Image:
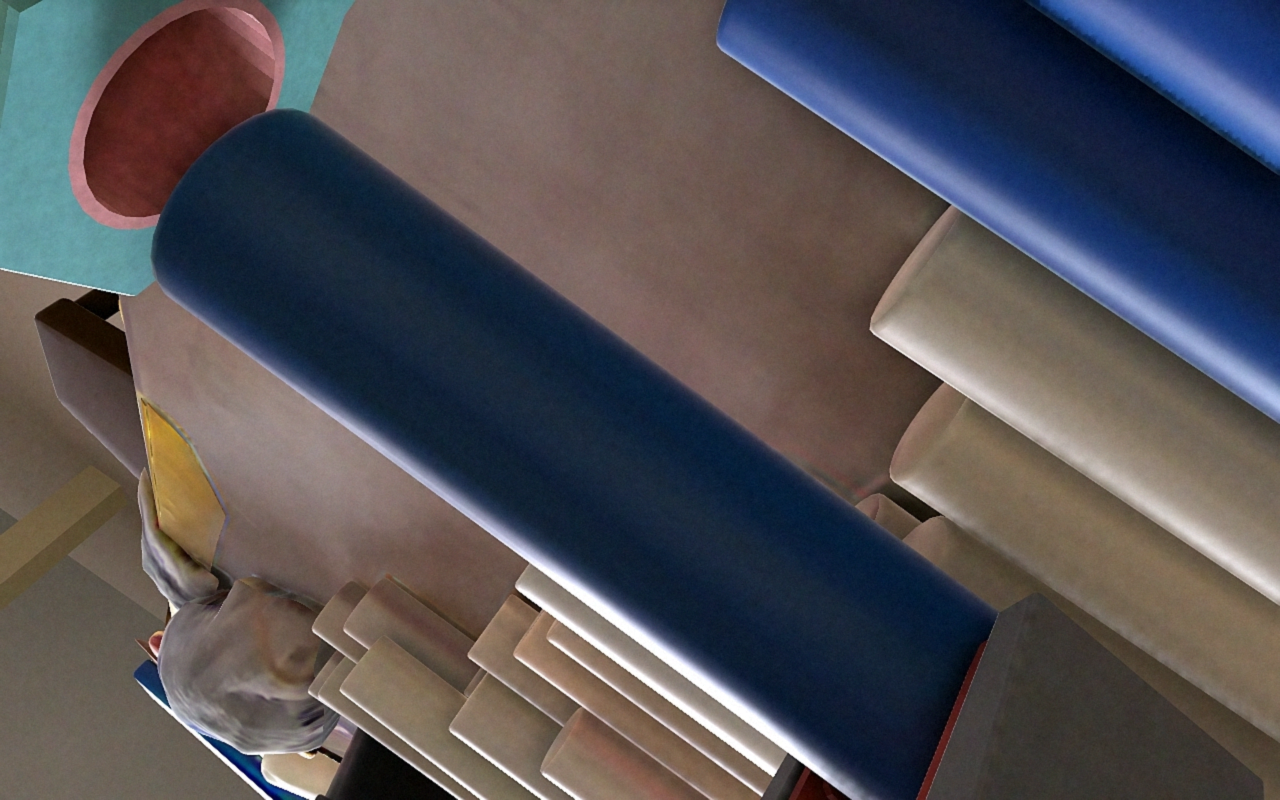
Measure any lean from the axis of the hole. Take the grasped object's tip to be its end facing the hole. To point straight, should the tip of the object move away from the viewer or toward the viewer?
toward

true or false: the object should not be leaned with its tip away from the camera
true

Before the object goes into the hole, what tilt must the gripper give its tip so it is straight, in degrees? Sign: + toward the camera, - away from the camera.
+1.7°

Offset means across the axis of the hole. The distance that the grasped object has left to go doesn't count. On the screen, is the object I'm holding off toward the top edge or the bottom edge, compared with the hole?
bottom

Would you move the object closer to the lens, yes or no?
Yes

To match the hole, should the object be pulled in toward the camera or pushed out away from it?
Pulled in
